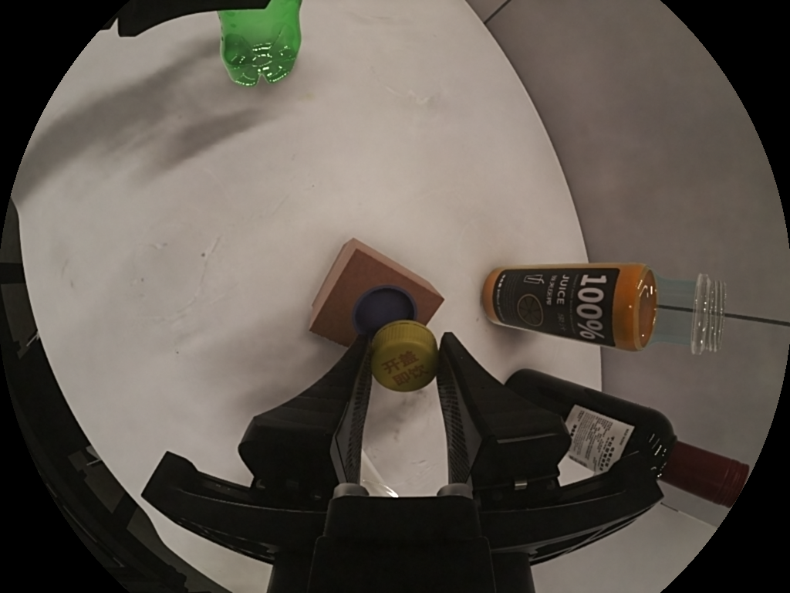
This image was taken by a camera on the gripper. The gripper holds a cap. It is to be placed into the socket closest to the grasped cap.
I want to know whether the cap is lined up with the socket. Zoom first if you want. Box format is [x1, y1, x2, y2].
[310, 260, 460, 410]
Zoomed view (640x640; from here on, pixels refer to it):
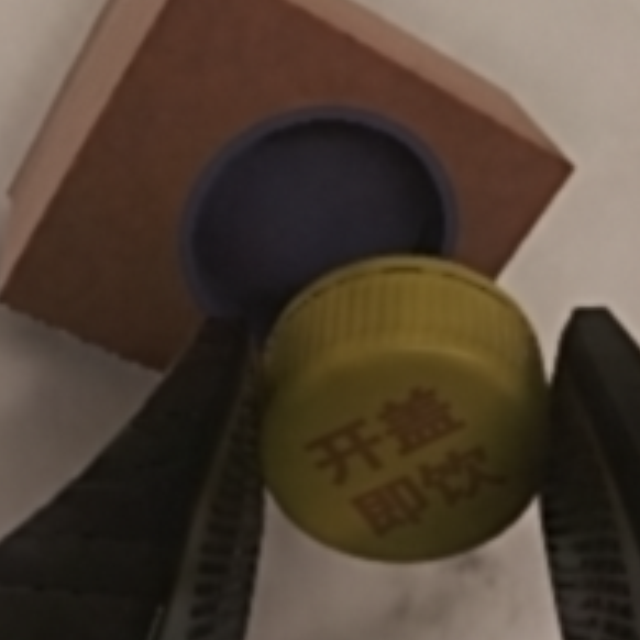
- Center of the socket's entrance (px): [320, 239]
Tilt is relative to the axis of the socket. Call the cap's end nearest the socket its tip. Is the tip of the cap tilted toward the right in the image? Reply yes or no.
yes
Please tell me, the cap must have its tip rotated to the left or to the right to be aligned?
To the left.
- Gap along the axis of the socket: 0.0218 m
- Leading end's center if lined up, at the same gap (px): [354, 330]
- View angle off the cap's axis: 35°
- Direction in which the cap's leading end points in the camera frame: [0.02, -0.41, 0.91]
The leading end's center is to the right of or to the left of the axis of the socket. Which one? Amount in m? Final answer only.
Right, 0.0032 m
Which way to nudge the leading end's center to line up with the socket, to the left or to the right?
Left
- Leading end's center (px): [403, 375]
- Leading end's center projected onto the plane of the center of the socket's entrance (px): [364, 281]
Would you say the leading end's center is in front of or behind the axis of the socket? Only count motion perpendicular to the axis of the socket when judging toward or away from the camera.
Behind
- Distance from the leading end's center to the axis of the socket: 0.0085 m
